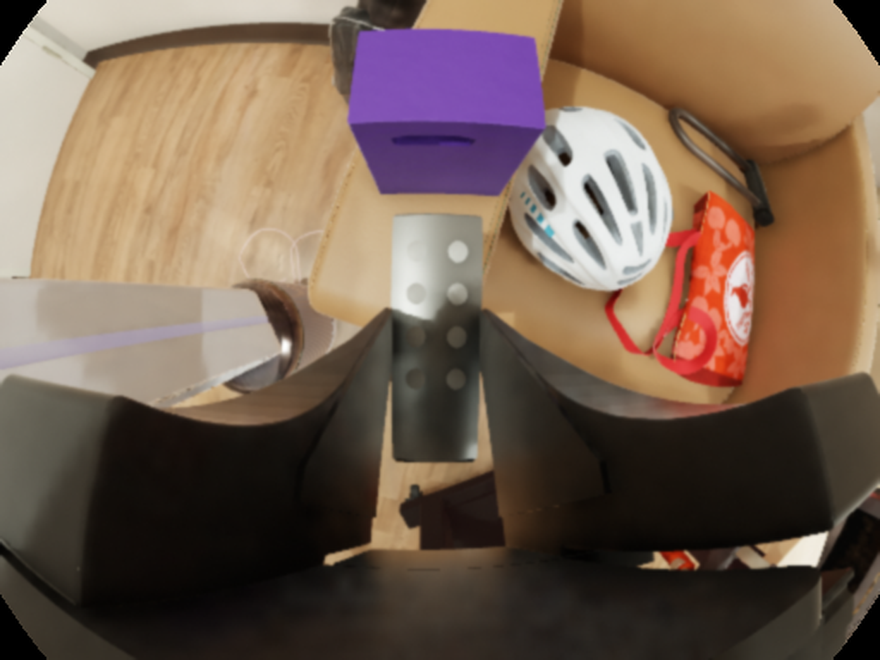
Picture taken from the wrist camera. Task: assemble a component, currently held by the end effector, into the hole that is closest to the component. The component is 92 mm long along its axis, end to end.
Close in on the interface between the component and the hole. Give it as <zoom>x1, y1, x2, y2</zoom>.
<zoom>200, 100, 670, 570</zoom>
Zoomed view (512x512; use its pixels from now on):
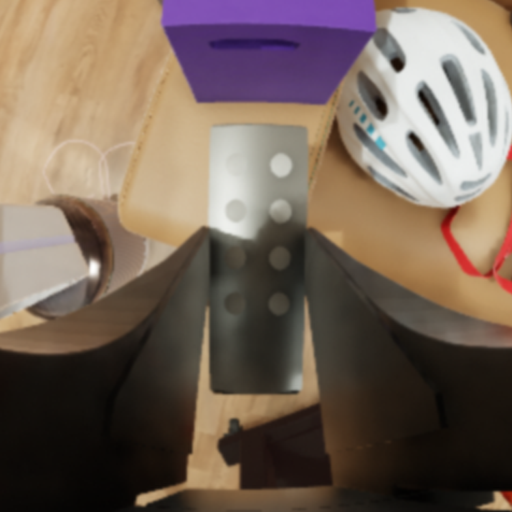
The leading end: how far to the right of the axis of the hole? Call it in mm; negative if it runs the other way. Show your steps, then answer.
Leading end at (259, 126), hole at (254, 44)
Gap along the axis ≈ 33.1 mm
Pushed straight in, it lands at (260, 38)
Its miss has a component of 5.9 px right
Scale that way ≈ 2.8 px/mm
Offset = 5.9 / 2.8 = 2.1 mm
Final answer: +2.1
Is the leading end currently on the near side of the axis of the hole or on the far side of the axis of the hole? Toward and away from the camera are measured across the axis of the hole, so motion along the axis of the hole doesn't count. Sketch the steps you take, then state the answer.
Leading end at (259, 126), hole at (254, 44)
Gap along the axis ≈ 33.1 mm
Pushed straight in, it lands at (260, 38)
Its miss has a component of 5.7 px to the near side
Scale that way ≈ 1.19 px/mm
Offset = 5.7 / 1.19 = 4.8 mm
Final answer: Near side
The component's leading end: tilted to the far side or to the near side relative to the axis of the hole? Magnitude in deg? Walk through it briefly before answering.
If it were straight, the component would be seen about 76° from end-on
It's seen about 75° from end-on
Its back end leans 76 - 75 = 1° to the near side, so its leading end points to the far side
Final answer: 1° to the far side
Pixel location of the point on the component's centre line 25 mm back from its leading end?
(258, 200)
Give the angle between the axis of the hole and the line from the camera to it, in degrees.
64
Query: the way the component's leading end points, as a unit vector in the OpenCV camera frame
[0.01, -1.00, -0.07]
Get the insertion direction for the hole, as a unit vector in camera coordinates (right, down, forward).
[0.01, -1.00, -0.08]
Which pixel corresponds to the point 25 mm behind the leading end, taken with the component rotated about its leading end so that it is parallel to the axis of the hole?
(258, 200)
